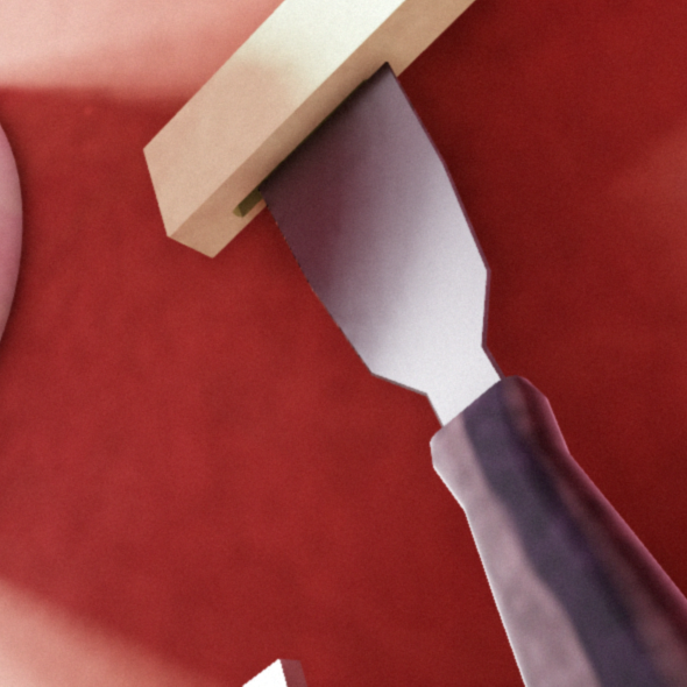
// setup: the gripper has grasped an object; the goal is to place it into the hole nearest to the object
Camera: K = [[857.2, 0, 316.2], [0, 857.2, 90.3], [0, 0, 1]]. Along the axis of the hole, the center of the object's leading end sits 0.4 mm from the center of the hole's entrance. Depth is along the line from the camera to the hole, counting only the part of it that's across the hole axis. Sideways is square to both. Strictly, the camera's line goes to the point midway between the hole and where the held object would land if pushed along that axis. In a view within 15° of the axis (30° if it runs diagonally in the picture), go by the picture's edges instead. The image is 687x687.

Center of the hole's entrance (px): (302,150)
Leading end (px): (321,126)
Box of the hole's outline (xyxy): [229, 76, 377, 219]
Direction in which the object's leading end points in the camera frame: [-0.32, -0.55, 0.77]
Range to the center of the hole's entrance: 23.2 cm
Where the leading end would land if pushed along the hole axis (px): (320,126)
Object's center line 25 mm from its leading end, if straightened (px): (355,185)
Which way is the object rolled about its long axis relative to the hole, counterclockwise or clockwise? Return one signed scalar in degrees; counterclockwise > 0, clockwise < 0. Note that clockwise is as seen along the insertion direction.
0
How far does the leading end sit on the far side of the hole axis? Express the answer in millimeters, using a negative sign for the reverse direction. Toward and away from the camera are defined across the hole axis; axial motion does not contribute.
-4.4
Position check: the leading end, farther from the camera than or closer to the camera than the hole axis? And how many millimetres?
4.4 mm closer
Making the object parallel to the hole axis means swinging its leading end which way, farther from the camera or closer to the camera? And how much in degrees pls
0 degrees
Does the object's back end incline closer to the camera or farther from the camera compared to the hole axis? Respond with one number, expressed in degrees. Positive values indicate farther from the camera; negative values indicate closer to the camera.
0
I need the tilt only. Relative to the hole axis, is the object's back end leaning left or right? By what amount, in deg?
1 degree left
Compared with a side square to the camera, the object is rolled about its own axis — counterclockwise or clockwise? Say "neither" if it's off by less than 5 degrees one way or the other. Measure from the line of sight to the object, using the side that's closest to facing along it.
Counterclockwise
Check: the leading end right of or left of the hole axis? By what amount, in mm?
7.5 mm right
